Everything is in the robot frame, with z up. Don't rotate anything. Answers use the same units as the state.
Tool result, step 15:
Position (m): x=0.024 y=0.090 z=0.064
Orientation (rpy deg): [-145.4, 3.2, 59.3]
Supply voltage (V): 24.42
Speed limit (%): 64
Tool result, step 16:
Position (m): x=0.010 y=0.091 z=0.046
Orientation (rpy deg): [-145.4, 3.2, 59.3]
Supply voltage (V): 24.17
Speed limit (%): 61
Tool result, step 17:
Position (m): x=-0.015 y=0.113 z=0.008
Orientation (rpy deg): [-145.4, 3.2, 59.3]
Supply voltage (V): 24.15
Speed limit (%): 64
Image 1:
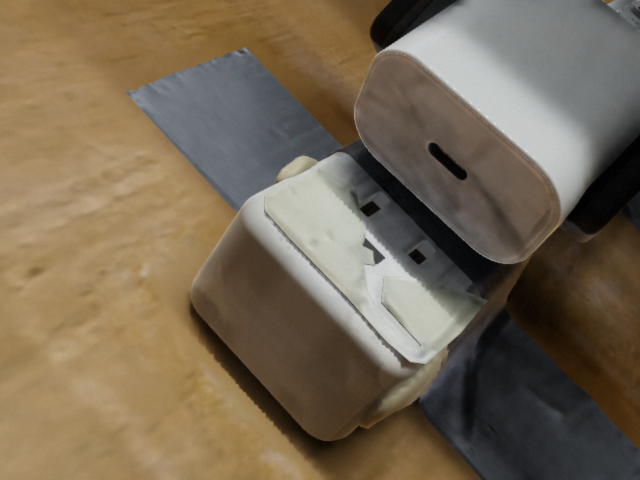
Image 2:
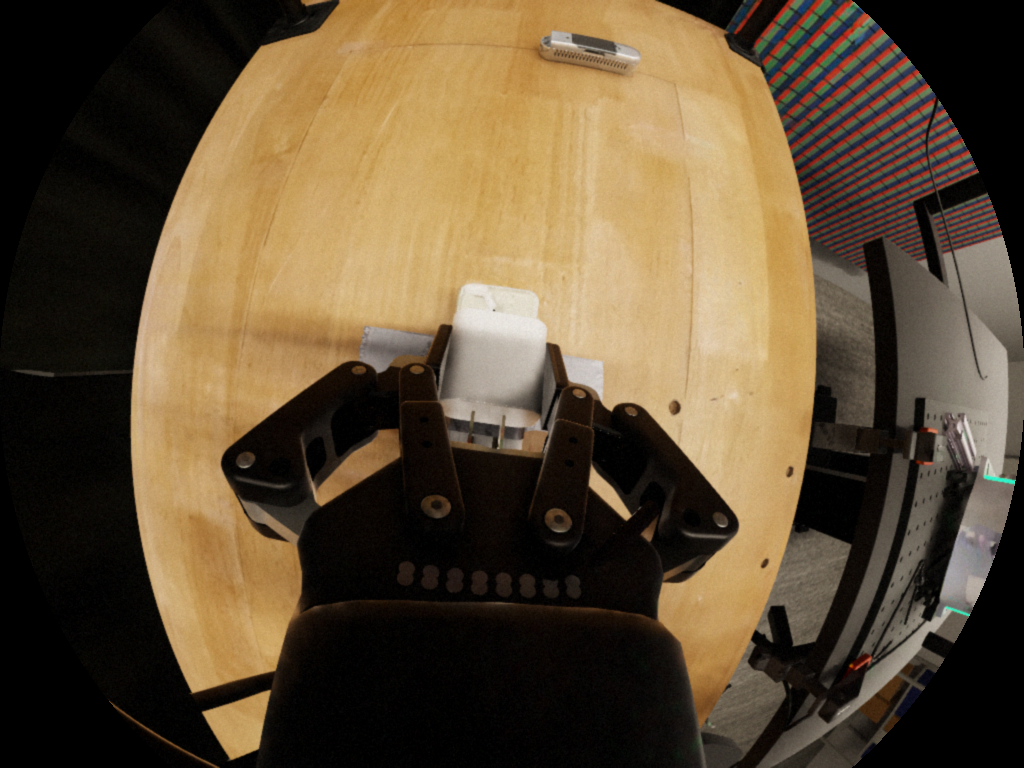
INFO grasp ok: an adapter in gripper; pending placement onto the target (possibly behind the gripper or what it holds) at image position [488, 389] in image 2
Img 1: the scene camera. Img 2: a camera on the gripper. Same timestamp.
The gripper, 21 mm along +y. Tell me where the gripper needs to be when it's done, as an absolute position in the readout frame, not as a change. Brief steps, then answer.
Now at x=-0.015 y=0.113 z=0.008
Move by x=0.000 y=0.021 z=0.000
x: -0.015 + 0.000 = -0.015
y: 0.113 + 0.021 = 0.134
z: 0.008 + 0.000 = 0.008
Final answer: x=-0.015 y=0.134 z=0.008

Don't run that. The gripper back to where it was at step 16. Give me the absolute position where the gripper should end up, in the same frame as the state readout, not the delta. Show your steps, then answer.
Now at x=-0.015 y=0.113 z=0.008
Move by x=0.025 y=-0.022 z=0.038
x: -0.015 + 0.025 = 0.010
y: 0.113 - 0.022 = 0.091
z: 0.008 + 0.038 = 0.046
Final answer: x=0.010 y=0.091 z=0.046
